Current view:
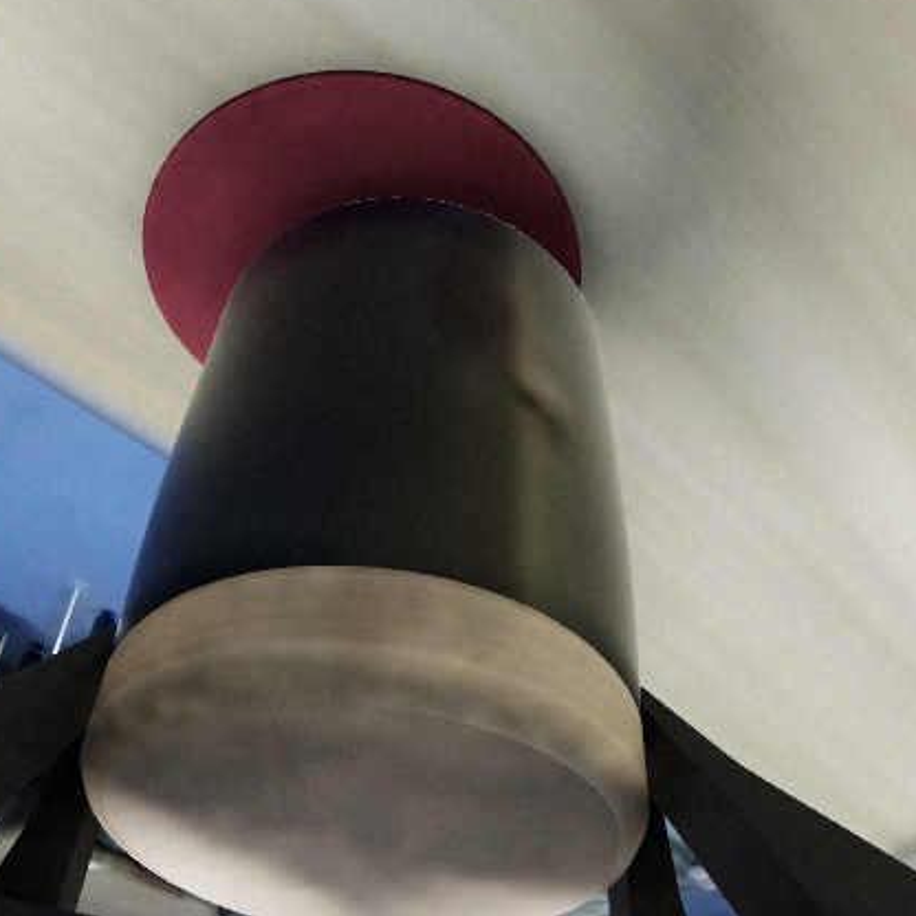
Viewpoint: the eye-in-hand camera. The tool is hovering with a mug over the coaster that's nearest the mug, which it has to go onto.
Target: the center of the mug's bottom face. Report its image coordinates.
(409, 369)
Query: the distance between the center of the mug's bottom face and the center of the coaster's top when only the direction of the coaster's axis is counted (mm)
15.9 mm
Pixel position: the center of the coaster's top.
(359, 275)
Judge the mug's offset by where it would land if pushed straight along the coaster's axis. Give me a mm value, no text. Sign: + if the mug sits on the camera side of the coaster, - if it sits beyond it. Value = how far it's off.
-10.3
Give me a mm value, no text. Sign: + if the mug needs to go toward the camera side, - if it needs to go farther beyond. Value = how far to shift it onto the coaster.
10.3
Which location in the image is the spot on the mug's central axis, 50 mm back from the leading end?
(391, 549)
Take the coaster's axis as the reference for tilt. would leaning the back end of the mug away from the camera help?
yes
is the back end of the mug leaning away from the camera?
no
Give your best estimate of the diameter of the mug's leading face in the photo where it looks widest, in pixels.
382 px
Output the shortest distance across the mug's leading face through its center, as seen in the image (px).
311 px
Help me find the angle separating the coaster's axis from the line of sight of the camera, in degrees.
36 degrees
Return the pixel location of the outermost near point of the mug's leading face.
(437, 196)
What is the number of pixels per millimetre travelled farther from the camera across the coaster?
3.8
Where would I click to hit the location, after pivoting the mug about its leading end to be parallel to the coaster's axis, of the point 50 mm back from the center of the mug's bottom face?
(388, 564)
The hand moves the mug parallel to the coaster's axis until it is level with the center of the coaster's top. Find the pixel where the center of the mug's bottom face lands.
(414, 321)
